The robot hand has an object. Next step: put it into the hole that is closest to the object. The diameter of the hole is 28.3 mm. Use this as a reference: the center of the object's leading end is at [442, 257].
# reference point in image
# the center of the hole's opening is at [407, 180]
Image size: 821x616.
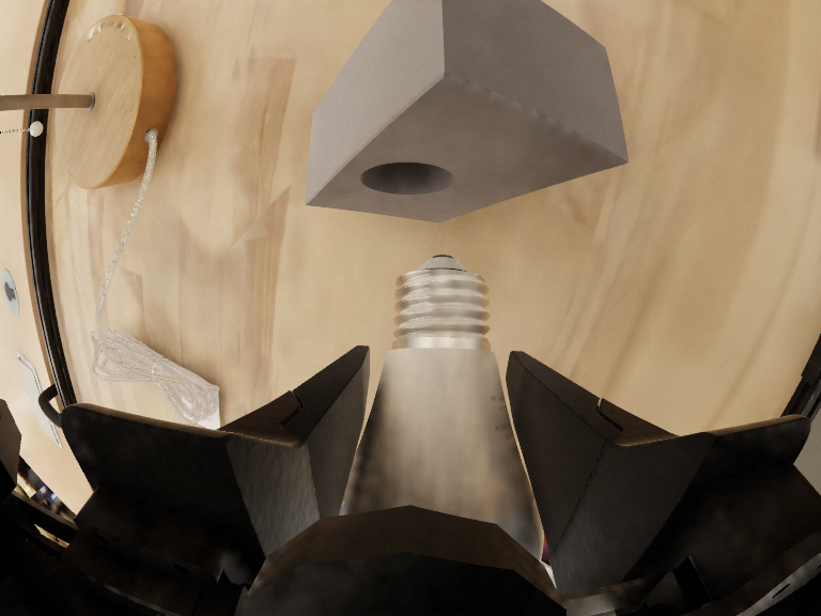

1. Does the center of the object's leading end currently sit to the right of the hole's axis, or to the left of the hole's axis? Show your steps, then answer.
Leading end at [442, 257], hole at [407, 180]
Gap along the axis ≈ 23.7 mm
Pushed straight in, it lands at [442, 179]
Its miss has a component of 35.0 px to the right
Scale that way ≈ 3.36 px/mm
Offset = 35.0 / 3.36 = 10.4 mm
So: right
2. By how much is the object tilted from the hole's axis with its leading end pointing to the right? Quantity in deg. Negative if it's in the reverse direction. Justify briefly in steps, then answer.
Leading end at [442, 257]
50 mm back along its center line: [438, 436]
If it were straight, that would be at [440, 429]
The difference has a component of 2.6 px to the left
At about 3.57 px/mm, that's 2.6 / 3.57 = 0.7 mm
Its rear end leans asin(0.7 / 50) = 1° that way, so its leading end points to the right
So: +1
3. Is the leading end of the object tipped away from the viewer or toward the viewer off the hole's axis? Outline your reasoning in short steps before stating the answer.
If it were straight, the object would be seen about 81° from end-on
It's seen about 70° from end-on
Its rear end leans 81 - 70 = 11° toward the viewer, so its leading end points away from the viewer
So: away
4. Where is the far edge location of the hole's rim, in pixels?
[409, 194]
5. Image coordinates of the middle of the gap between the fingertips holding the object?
[439, 370]
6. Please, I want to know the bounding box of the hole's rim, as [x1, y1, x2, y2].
[360, 162, 454, 194]
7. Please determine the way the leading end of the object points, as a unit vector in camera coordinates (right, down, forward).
[0.03, -0.98, 0.21]
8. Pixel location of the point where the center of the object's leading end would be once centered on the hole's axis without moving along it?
[406, 257]
